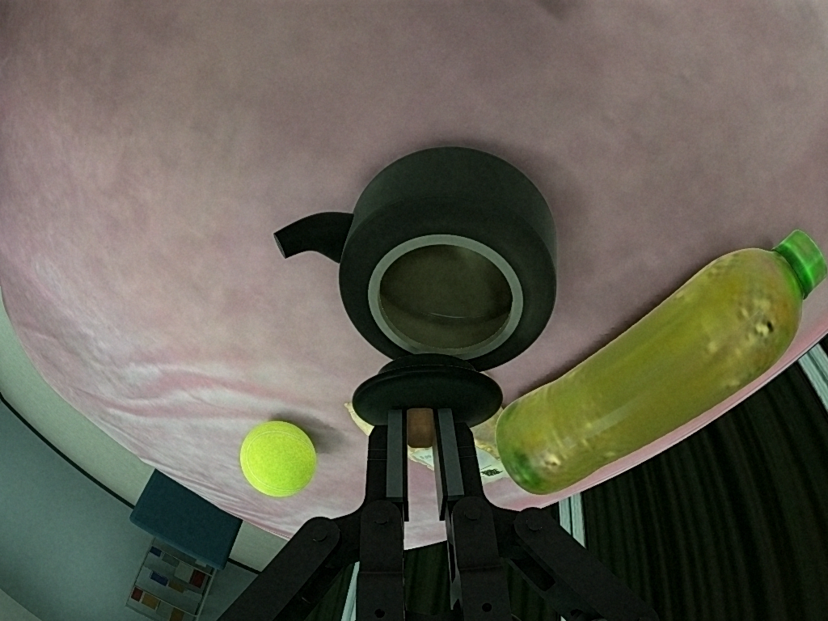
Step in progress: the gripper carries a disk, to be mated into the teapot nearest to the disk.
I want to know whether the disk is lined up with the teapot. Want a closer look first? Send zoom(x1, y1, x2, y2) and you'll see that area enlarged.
zoom(250, 190, 630, 570)
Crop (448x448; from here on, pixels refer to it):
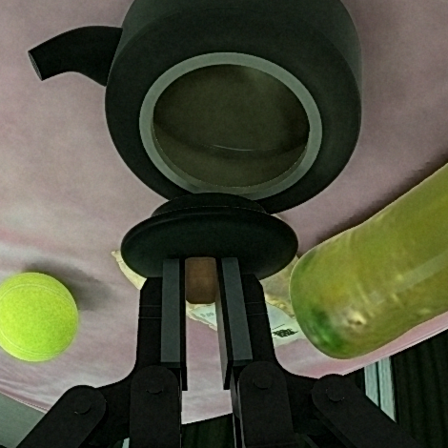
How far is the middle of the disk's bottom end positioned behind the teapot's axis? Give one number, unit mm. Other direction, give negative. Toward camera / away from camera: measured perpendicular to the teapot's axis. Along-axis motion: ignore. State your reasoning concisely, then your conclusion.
Leading end at [208, 224], teapot at [229, 136]
Gap along the axis ≈ 7.4 mm
Pushed straight in, it lands at [211, 209]
Its miss has a component of 74.7 px away from the viewer
Scale that way ≈ 2.19 px/mm
Offset = 74.7 / 2.19 = 34.1 mm
Answer: 34.1
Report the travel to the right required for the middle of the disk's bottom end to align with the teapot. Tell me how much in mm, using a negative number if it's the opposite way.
2.4
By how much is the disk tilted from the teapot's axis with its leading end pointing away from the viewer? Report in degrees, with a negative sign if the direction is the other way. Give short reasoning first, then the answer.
Leading end at [208, 224]
20 mm back along its center line: [210, 276]
If it were straight, that would be at [201, 269]
The difference has a component of 7.2 px away from the viewer
At about 1.75 px/mm, that's 7.2 / 1.75 = 4.1 mm
Its tail end leans asin(4.1 / 20) = 12° that way, so its leading end points toward the viewer
Answer: -12
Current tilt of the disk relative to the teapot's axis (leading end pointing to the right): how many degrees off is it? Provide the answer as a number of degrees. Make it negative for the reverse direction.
-10
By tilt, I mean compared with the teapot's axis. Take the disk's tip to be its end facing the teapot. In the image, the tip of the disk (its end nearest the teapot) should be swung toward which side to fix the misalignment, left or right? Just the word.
right
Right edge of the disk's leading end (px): [267, 224]
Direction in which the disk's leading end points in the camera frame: [-0.01, -0.77, 0.64]
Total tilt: 16°
